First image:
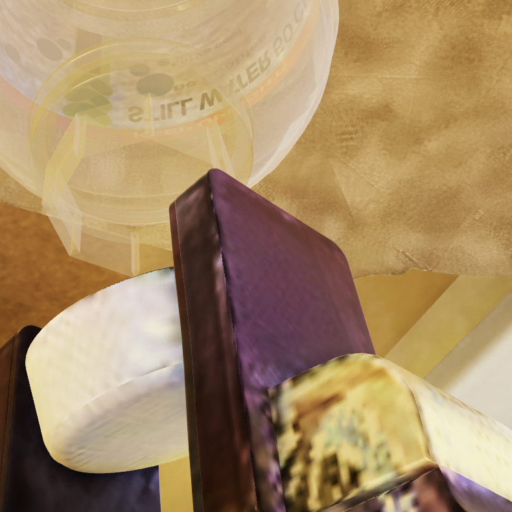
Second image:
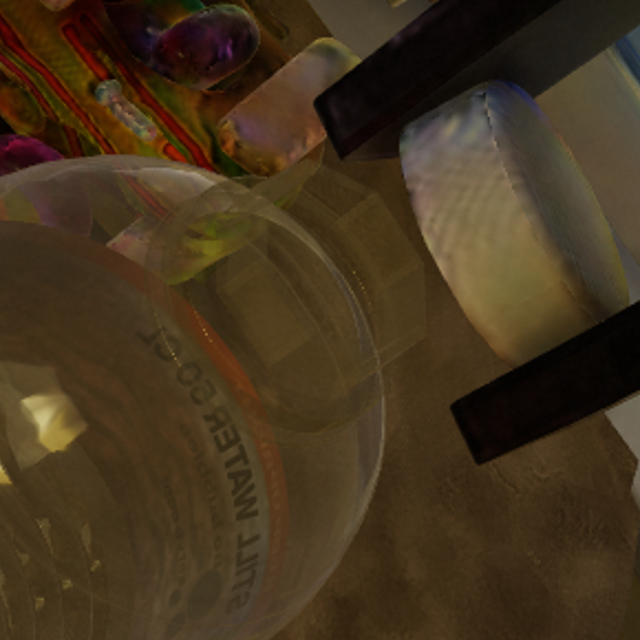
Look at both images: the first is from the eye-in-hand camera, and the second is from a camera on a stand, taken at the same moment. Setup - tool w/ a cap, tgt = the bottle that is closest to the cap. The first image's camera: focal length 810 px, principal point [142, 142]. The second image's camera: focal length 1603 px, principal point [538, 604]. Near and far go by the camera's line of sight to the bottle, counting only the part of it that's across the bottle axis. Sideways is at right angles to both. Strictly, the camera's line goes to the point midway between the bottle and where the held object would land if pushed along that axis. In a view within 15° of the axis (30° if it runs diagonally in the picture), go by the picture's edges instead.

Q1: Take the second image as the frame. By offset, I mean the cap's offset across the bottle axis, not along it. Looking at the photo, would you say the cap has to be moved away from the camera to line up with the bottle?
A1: No

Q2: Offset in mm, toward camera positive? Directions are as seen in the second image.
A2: -4 mm

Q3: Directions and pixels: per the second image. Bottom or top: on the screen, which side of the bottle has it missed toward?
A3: bottom

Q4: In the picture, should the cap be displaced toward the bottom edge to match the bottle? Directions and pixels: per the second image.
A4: No

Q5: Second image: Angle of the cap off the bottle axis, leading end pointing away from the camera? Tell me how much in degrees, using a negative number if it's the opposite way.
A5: -20

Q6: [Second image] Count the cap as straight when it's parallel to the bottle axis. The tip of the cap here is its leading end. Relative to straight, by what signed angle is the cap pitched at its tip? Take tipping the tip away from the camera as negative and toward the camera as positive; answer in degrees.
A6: +20°
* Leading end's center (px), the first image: [151, 331]
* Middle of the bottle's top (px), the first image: [142, 209]
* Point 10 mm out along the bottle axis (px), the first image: [143, 270]
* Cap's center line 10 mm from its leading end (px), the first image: [178, 415]
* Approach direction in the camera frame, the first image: [-0.02, -0.61, 0.79]
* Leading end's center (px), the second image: [477, 251]
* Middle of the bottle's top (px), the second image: [345, 262]
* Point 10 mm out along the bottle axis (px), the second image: [406, 218]
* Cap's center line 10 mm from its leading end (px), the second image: [560, 206]
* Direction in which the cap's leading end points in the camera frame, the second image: [-0.86, 0.38, 0.34]
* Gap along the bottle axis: 12 mm
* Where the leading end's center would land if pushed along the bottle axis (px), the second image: [402, 301]
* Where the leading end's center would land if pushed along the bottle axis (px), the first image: [148, 255]
